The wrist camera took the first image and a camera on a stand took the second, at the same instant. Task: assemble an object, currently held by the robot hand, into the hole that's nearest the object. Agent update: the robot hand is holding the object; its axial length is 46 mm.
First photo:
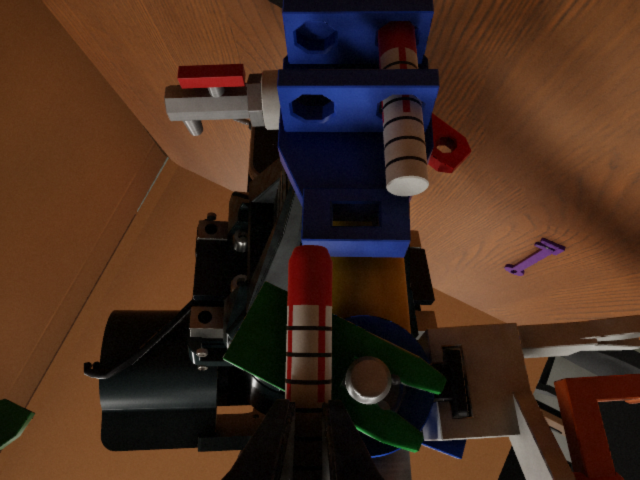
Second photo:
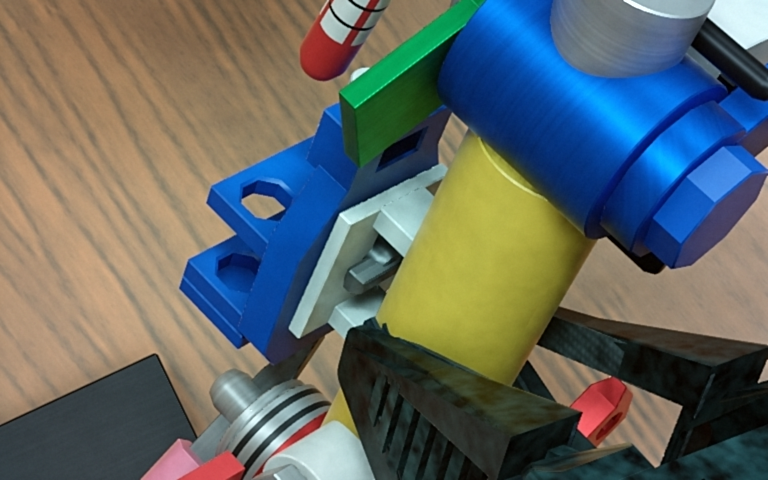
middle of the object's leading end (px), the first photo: (310, 247)
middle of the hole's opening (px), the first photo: (313, 109)
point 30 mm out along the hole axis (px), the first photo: (310, 229)
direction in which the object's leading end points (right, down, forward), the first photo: [0.01, -0.98, 0.19]
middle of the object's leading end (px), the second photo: (317, 66)
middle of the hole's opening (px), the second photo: (268, 198)
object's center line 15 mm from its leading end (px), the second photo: (351, 13)
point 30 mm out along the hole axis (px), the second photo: (310, 82)
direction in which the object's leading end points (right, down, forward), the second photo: [-0.40, 0.52, 0.75]
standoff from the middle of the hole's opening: 34.1 mm
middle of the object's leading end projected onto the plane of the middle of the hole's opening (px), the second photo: (268, 198)
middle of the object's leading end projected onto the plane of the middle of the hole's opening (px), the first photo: (313, 109)
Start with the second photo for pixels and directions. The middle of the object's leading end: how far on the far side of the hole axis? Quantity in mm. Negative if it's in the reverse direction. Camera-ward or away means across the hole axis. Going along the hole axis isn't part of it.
0.0
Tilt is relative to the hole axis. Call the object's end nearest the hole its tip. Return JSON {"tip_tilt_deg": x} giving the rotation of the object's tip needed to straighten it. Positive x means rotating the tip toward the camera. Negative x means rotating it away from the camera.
{"tip_tilt_deg": 6}
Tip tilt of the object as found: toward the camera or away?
As found, the tip is tilted 6° away from the camera.
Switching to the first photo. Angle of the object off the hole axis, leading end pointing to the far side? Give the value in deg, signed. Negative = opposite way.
-10
